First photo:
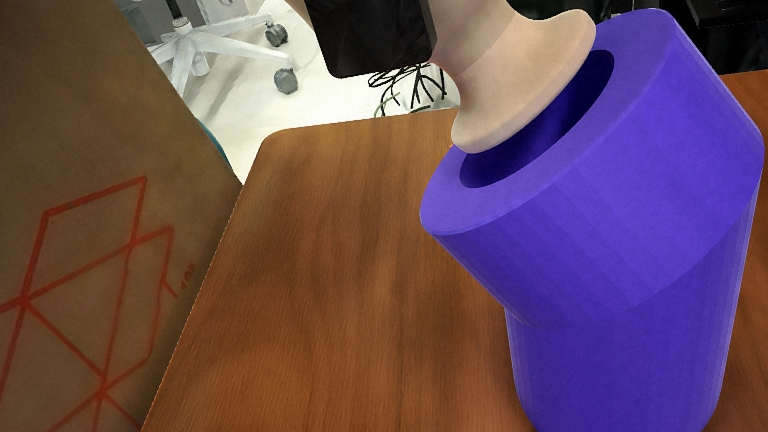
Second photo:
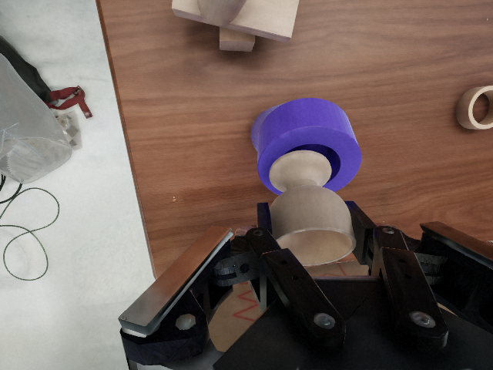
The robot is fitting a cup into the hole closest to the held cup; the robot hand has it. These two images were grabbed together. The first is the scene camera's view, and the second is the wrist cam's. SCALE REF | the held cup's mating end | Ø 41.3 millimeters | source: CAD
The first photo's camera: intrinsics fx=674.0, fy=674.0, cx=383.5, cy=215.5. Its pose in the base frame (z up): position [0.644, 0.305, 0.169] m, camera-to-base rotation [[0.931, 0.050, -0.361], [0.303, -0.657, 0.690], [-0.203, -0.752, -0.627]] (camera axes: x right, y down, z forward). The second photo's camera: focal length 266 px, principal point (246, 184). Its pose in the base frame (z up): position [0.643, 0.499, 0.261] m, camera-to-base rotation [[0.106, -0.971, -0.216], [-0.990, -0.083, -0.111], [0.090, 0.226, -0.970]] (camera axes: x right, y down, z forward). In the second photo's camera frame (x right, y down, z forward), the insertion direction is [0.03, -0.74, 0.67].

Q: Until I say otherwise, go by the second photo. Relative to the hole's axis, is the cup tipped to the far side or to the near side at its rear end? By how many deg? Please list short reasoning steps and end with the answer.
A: If it were straight, the cup would be seen about 46° from end-on
It's seen about 49° from end-on
Its rear end leans 49 - 46 = 3° to the far side, so its leading end points to the near side
Answer: 3° to the far side
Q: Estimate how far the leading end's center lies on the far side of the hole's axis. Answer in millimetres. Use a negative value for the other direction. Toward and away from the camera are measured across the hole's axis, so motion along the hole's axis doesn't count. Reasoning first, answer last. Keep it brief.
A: The second photo: leading end at (299, 171), hole at (308, 168)
The first photo: leading end at (526, 89), hole at (531, 118)
Let g be the gap along the axis, d the offset away from the second photo's camera, and s the offset to the right in the second photo
s ≈ -6.2 mm
In the second photo it looks 0.8 mm out along the axis: 0.71 g + 0.7 d + 0.02 s = 0.8
In the first photo it looks 3.5 mm across the axis (right is positive): -1.0 d - 0.08 s = 3.5
Solving: g = 4.3 mm, d = -3.0 mm
Answer: -3.0
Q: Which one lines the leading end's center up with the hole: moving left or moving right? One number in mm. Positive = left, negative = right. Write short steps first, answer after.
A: Leading end at (299, 171), hole at (308, 168)
Gap along the axis ≈ 4.3 mm
Pushed straight in, it lands at (298, 166)
Its miss has a component of 9.1 px left
Scale that way ≈ 1.47 px/mm
Offset = 9.1 / 1.47 = 6.2 mm
Answer: -6.2
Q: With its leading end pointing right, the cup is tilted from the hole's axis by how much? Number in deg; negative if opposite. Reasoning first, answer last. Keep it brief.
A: Leading end at (299, 171)
50 mm back along its center line: (309, 236)
If it were straight, that would be at (308, 234)
The difference has a component of 1.2 px right
At about 1.82 px/mm, that's 1.2 / 1.82 = 0.7 mm
Its rear end leans asin(0.7 / 50) = 1° that way, so its leading end points left
Answer: -1
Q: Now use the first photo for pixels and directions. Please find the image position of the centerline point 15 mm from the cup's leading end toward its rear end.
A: (482, 44)
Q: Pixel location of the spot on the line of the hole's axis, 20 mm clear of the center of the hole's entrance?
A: (474, 54)
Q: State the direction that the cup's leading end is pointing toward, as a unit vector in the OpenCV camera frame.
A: [0.73, 0.63, 0.26]
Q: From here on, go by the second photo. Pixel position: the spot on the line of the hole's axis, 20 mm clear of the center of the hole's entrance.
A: (311, 190)
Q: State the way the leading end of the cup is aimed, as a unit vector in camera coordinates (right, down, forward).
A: [0.01, -0.77, 0.63]
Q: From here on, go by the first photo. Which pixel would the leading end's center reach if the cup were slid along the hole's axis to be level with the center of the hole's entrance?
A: (538, 102)
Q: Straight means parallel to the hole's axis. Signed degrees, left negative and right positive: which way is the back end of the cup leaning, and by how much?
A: -3°
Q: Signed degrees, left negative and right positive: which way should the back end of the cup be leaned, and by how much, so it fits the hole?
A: +3°
